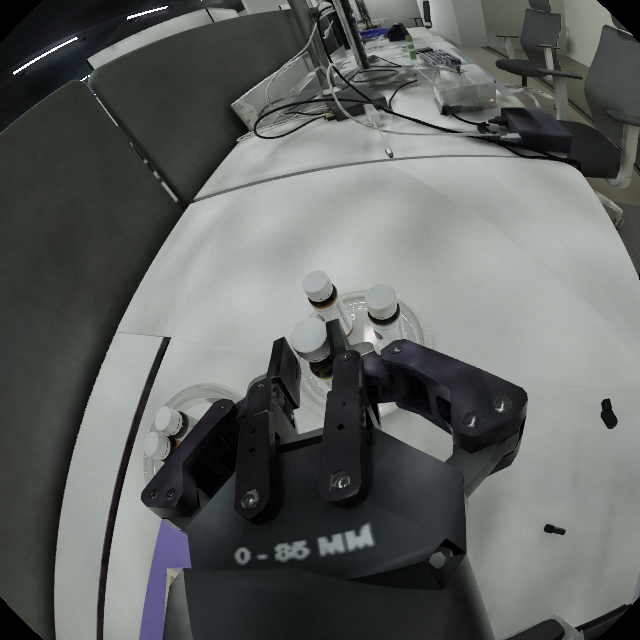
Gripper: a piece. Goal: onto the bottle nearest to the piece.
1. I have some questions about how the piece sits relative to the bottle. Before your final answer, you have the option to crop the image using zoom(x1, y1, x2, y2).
zoom(260, 310, 370, 420)
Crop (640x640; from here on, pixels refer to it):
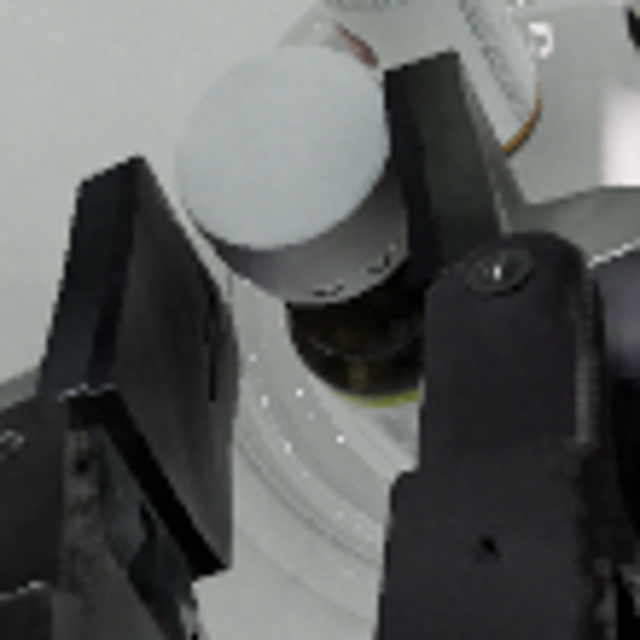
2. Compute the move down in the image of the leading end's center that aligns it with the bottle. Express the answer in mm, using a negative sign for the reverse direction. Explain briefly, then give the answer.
Leading end at x=325, y=208, bottle at x=354, y=268
Gap along the axis ≈ 28.8 mm
Pushed straight on, it lands at x=412, y=318
Its miss has a component of 58.0 px down in the image
Scale that way ≈ 8.04 px/mm
Offset = 58.0 / 8.04 = 7.2 mm
Answer: -7.2
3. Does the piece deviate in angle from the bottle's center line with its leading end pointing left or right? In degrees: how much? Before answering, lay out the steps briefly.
Leading end at x=325, y=208
10 mm back along its center line: x=292, y=160
If it were straight, that would be at x=289, y=161
The difference has a component of 3.2 px right
At about 10.26 px/mm, that's 3.2 / 10.26 = 0.3 mm
Its tail end leans asin(0.3 / 10) = 2° that way, so its leading end points left
Answer: 2° left
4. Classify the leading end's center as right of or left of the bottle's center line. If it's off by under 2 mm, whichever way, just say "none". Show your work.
Leading end at x=325, y=208, bottle at x=354, y=268
Gap along the axis ≈ 28.8 mm
Pushed straight on, it lands at x=412, y=318
Its miss has a component of 57.8 px right
Scale that way ≈ 8.5 px/mm
Offset = 57.8 / 8.5 = 6.8 mm
Answer: right
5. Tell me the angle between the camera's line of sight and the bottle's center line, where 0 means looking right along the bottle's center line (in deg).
31
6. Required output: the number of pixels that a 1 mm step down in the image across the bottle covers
7.9
